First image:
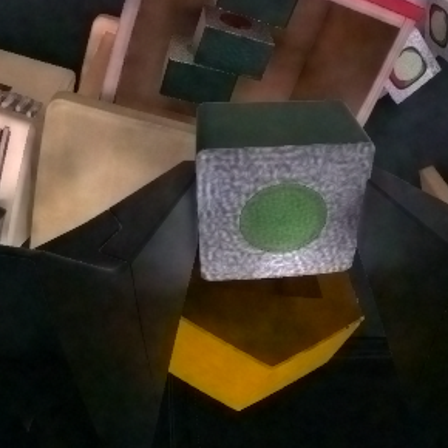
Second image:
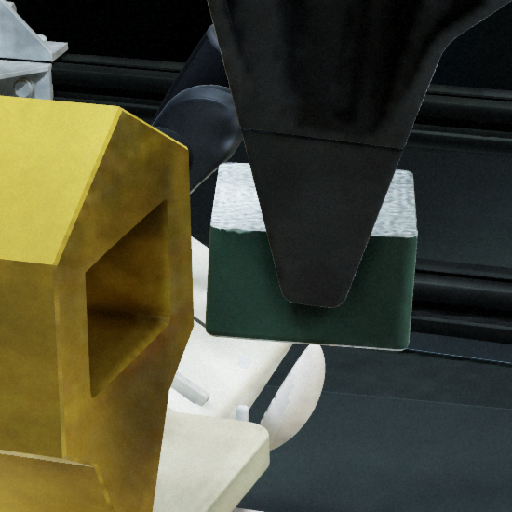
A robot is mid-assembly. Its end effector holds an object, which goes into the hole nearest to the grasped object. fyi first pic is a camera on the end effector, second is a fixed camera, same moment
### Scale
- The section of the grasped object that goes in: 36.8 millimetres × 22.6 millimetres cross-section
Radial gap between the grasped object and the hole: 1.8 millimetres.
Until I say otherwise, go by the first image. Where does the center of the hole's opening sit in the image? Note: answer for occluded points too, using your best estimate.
x=253, y=259

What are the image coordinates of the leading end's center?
x=271, y=248

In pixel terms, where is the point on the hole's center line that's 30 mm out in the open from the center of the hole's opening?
x=292, y=183

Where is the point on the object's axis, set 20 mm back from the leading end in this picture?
x=275, y=185

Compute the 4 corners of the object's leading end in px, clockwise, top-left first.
x=201, y=225, x=329, y=218, x=350, y=271, x=202, y=282

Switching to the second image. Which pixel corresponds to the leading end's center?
x=210, y=248

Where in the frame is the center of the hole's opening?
x=129, y=297

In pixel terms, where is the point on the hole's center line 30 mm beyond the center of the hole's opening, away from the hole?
x=279, y=315

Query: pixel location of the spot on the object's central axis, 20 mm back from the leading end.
x=318, y=254

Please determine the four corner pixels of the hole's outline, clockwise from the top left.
x=84, y=270, x=166, y=197, x=171, y=322, x=91, y=402

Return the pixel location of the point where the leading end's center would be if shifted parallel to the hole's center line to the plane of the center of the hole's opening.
x=131, y=239

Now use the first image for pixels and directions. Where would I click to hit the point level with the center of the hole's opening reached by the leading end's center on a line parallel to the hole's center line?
x=251, y=286

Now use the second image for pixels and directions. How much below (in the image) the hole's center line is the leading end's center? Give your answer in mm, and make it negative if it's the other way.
-10.9

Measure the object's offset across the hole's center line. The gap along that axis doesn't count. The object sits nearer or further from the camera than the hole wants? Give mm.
Nearer, 2.4 mm.

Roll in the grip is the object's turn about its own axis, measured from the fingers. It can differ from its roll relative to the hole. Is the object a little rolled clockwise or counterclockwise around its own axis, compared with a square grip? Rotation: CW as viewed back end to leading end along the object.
counterclockwise

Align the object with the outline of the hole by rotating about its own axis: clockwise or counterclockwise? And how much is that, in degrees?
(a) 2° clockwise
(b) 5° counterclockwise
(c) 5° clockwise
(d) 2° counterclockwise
d

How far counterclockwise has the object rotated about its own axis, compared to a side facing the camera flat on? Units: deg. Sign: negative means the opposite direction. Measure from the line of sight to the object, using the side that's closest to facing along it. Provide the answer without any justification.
20

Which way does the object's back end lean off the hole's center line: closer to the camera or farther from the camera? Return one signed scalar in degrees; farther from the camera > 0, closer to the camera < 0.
19

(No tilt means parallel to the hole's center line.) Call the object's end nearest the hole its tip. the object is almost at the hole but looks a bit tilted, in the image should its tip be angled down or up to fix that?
its tip should be angled up.

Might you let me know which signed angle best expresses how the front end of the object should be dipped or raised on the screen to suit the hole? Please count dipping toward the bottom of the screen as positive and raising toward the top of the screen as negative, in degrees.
-3°

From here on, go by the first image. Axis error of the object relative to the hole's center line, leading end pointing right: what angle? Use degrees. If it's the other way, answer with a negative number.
18

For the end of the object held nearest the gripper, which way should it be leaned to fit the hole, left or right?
right
